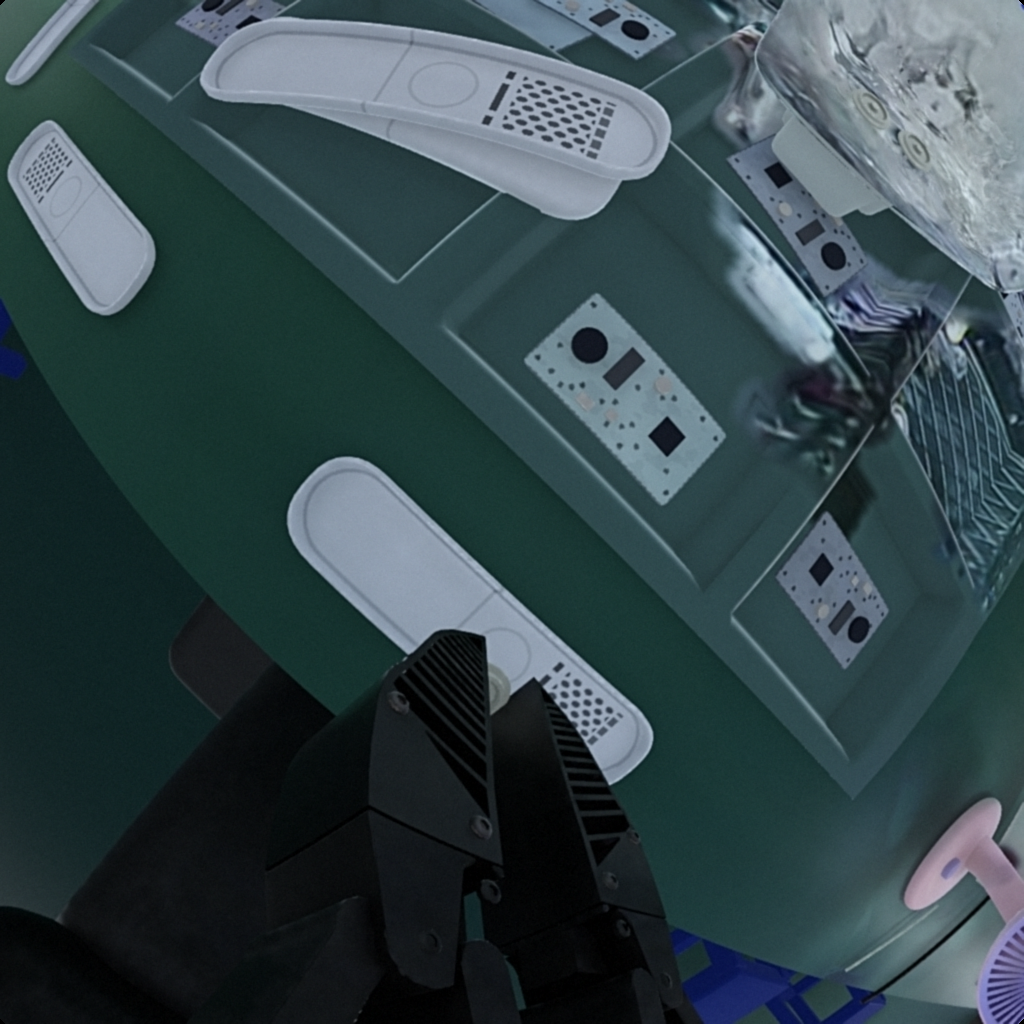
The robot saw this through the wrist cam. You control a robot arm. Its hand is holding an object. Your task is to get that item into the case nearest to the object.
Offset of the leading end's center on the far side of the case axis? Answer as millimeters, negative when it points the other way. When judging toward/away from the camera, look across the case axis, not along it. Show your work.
Leading end at x=473, y=689, case at x=482, y=647
Gap along the axis ≈ 35.8 mm
Pushed straight in, it lands at x=471, y=638
Its miss has a component of 9.5 px towards the camera
Scale that way ≈ 2.92 px/mm
Offset = 9.5 / 2.92 = 3.3 mm
Final answer: -3.3
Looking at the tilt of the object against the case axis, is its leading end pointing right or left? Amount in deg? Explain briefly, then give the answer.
Leading end at x=473, y=689
10 mm back along its center line: x=475, y=716
If it were straight, that would be at x=473, y=708
The difference has a component of 1.1 px right
At about 4.35 px/mm, that's 1.1 / 4.35 = 0.3 mm
Its tail end leans asin(0.3 / 10) = 2° that way, so its leading end points left
Final answer: left, 2°
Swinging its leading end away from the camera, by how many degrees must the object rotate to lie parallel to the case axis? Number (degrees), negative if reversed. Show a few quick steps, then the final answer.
Leading end at x=473, y=689
10 mm back along its center line: x=475, y=716
If it were straight, that would be at x=473, y=708
The difference has a component of 8.5 px away from the camera
At about 3.7 px/mm, that's 8.5 / 3.7 = 2.3 mm
Its tail end leans asin(2.3 / 10) = 13° that way, so its leading end points towards the camera
Final answer: 13
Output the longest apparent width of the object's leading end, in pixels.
74 px
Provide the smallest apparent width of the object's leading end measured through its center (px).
56 px
